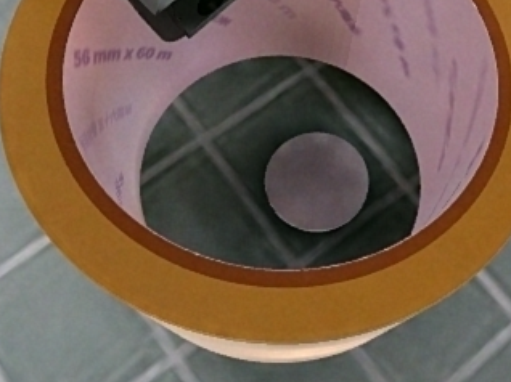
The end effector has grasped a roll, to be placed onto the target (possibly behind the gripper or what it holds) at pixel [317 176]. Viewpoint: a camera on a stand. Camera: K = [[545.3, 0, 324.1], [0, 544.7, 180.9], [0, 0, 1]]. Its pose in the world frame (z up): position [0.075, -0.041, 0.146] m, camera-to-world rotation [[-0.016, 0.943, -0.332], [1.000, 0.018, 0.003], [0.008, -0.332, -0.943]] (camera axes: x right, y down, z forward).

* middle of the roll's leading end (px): (283, 174)
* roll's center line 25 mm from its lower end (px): (285, 132)
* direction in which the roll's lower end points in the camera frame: [-0.09, 0.36, 0.93]
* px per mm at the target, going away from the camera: 3.4
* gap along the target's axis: 4.8 mm
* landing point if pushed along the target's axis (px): (284, 180)
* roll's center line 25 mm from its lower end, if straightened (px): (276, 135)
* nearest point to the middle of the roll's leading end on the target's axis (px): (316, 170)
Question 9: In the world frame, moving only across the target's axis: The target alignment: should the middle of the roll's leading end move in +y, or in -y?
+y
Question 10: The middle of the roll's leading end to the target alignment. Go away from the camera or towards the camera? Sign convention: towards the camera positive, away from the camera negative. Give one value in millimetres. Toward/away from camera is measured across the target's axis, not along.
-0.1
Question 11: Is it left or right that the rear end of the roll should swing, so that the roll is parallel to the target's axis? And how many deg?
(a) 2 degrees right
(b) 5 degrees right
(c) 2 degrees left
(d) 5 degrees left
d
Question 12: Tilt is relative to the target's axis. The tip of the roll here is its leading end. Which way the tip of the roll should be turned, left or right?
It should be turned to the right.
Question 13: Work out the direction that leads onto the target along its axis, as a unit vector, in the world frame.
[0.00, 0.00, -1.00]
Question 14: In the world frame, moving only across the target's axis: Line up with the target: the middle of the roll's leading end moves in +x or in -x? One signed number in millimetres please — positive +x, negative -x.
-1.2
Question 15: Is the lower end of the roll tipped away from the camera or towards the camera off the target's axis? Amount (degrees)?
1 degree towards
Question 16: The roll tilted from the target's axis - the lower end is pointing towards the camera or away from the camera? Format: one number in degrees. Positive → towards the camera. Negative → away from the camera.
1
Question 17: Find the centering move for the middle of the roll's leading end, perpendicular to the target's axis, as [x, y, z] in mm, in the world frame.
[-1.2, 8.8, 0.0]
